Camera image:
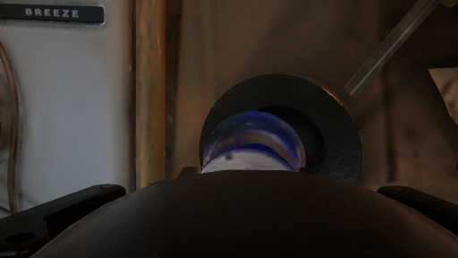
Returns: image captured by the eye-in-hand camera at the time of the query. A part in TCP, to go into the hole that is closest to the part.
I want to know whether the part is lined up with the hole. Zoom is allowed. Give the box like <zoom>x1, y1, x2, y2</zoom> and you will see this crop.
<zoom>140, 18, 380, 258</zoom>
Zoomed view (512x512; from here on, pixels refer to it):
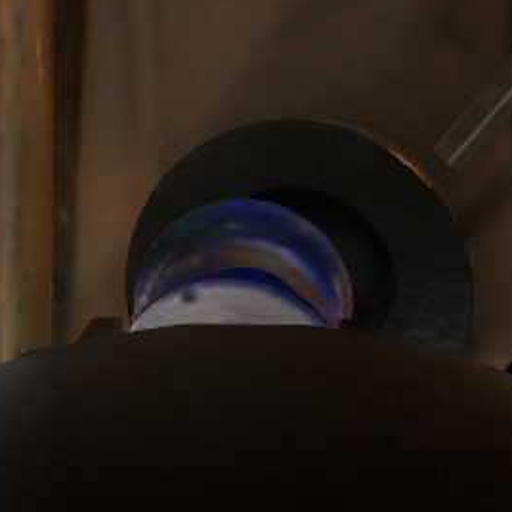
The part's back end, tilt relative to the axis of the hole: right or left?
Right
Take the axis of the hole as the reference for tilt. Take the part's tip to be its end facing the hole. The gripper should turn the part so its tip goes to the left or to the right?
So the tip goes to the right.
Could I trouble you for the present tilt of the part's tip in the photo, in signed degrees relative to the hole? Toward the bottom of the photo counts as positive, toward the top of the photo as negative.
-6°
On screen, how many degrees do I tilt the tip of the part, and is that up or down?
6°, down
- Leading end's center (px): (238, 310)
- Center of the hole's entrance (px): (287, 295)
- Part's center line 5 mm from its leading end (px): (238, 317)
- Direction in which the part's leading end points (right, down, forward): [0.07, -0.26, 0.96]
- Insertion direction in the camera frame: [0.30, -0.15, 0.94]
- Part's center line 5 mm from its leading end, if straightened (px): (233, 315)
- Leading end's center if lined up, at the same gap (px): (274, 312)
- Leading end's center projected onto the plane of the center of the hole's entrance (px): (253, 294)
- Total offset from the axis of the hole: 9 mm
